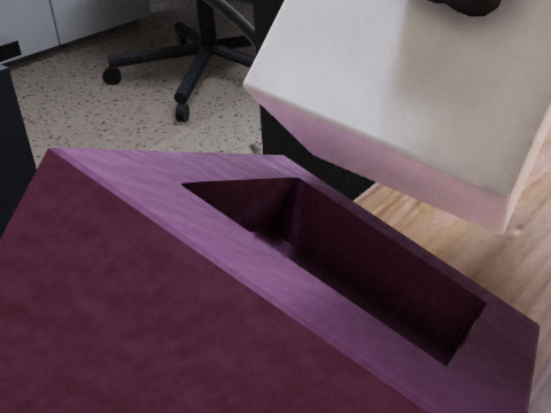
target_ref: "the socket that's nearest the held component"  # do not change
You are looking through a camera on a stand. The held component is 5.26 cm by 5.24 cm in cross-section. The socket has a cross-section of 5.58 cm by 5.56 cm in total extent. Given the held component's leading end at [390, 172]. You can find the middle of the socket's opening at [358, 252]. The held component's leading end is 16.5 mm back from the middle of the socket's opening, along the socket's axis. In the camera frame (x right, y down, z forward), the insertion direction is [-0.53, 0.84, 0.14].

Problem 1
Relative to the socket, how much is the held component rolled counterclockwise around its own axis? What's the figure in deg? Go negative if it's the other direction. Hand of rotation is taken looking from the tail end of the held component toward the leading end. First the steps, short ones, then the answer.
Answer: Across its leading end, its midline runs from [281, 126] to [504, 221]
Matched to the socket, that would run from [280, 125] to [504, 221]
So it's rolled about 1° clockwise
So: -1

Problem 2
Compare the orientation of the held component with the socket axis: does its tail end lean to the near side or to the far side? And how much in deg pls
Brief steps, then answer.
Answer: If it were straight, the held component would be seen about 82° from end-on
It's seen about 98° from end-on
Its tail end leans 98 - 82 = 16° to the far side, so its leading end points to the near side
So: far side, 16°

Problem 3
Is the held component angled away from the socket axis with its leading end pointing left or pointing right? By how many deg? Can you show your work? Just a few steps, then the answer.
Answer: Leading end at [390, 172]
30 mm back along its center line: [447, 48]
If it were straight, that would be at [466, 49]
The difference has a component of 17.1 px left
At about 4.75 px/mm, that's 17.1 / 4.75 = 3.6 mm
Its tail end leans asin(3.6 / 30) = 7° that way, so its leading end points right
So: right, 7°

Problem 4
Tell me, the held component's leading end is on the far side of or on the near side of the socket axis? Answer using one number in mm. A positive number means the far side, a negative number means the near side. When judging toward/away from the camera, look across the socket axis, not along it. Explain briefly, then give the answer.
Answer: Leading end at [390, 172], socket at [358, 252]
Gap along the axis ≈ 16.5 mm
Pushed straight in, it lands at [350, 237]
Its miss has a component of 9.3 px to the far side
Scale that way ≈ 1.2 px/mm
Offset = 9.3 / 1.2 = 7.8 mm
So: +7.8

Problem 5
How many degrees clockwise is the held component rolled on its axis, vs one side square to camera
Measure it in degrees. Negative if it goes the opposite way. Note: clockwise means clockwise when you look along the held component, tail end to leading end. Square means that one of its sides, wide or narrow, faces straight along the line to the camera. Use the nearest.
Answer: +12

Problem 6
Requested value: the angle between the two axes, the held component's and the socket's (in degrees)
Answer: 17°
